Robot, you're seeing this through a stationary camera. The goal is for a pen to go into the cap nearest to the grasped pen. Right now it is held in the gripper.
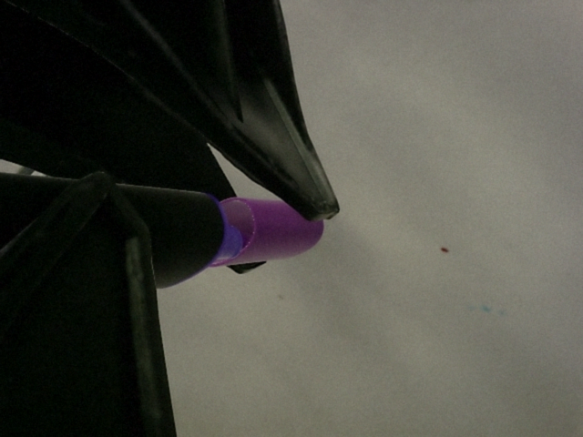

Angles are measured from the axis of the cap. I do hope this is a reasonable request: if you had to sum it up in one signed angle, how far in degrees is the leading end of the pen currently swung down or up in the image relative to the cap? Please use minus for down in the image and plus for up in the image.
-2°
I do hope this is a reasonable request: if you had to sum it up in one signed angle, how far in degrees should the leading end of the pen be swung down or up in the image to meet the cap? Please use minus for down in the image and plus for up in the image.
+2°
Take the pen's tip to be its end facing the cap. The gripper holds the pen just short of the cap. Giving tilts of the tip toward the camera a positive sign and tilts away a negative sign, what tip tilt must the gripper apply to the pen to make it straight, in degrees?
+12°
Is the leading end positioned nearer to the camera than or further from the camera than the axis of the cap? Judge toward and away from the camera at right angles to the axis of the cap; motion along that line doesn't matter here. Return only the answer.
Nearer
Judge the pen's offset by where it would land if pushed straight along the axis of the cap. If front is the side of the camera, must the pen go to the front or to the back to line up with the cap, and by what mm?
To the back, 12.0 mm.
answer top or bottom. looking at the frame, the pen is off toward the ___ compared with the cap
bottom
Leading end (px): (244, 242)
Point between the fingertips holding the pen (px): (83, 272)
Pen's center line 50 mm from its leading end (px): (82, 241)
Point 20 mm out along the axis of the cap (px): (159, 234)
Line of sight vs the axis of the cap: 48°
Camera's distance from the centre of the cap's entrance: 14.7 cm
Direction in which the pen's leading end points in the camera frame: [0.48, 0.04, 0.88]
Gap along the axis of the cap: 3.0 mm
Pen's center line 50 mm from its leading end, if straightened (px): (48, 251)
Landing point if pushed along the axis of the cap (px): (253, 242)
